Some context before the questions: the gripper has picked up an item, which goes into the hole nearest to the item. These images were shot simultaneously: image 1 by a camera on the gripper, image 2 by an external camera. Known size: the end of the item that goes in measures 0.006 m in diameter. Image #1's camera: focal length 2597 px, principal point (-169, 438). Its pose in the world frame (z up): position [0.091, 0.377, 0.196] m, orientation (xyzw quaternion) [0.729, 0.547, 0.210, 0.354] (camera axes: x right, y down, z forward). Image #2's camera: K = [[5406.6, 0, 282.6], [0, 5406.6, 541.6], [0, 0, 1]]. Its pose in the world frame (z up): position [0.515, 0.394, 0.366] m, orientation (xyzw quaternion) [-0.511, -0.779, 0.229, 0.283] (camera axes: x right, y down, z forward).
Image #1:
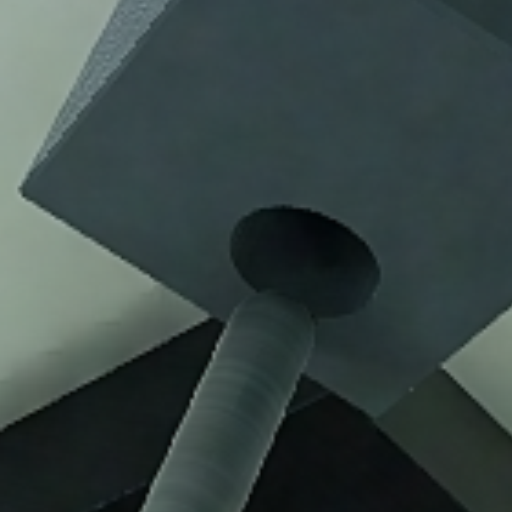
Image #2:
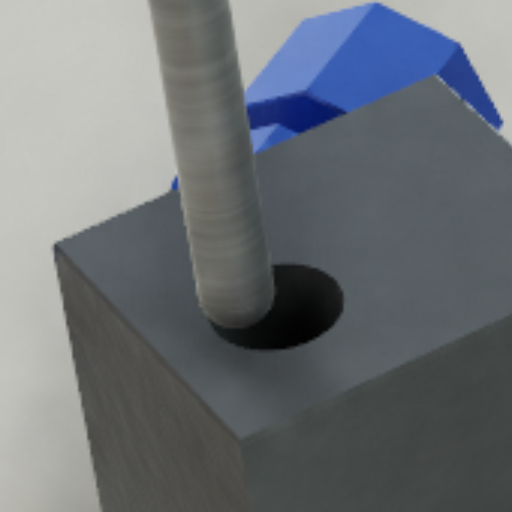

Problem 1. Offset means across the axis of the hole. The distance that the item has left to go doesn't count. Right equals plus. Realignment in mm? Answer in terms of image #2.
2.9 mm

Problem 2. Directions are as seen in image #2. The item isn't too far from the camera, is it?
No, it isn't.
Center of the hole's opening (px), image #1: (304, 262)
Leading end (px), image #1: (284, 303)
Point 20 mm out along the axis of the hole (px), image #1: (208, 481)
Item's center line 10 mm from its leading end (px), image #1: (237, 408)
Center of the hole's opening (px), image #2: (276, 306)
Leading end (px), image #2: (241, 319)
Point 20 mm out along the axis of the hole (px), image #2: (245, 103)
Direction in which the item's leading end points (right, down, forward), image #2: [0.12, 0.75, 0.65]
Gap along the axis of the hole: 1.0 mm
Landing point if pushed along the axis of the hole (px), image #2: (242, 329)
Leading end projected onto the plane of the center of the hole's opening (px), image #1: (288, 292)
